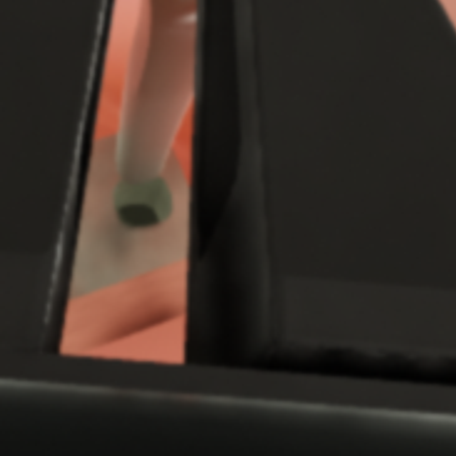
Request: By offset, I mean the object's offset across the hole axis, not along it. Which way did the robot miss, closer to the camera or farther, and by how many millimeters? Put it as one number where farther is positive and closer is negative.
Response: +2.6 mm
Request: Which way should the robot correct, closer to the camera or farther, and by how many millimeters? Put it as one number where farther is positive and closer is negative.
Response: -2.6 mm
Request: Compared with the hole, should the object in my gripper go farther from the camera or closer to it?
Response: It should go closer to the camera.
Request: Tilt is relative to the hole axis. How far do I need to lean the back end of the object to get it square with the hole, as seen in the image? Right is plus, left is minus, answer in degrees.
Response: 2°
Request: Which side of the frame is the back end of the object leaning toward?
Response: Left
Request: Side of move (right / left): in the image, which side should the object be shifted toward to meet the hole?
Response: Right
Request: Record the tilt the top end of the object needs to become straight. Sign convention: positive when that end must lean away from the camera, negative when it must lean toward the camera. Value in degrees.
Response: 12°
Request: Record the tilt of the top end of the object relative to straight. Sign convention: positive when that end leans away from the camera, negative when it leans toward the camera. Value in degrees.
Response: -12°
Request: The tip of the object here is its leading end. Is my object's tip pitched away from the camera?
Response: Yes.
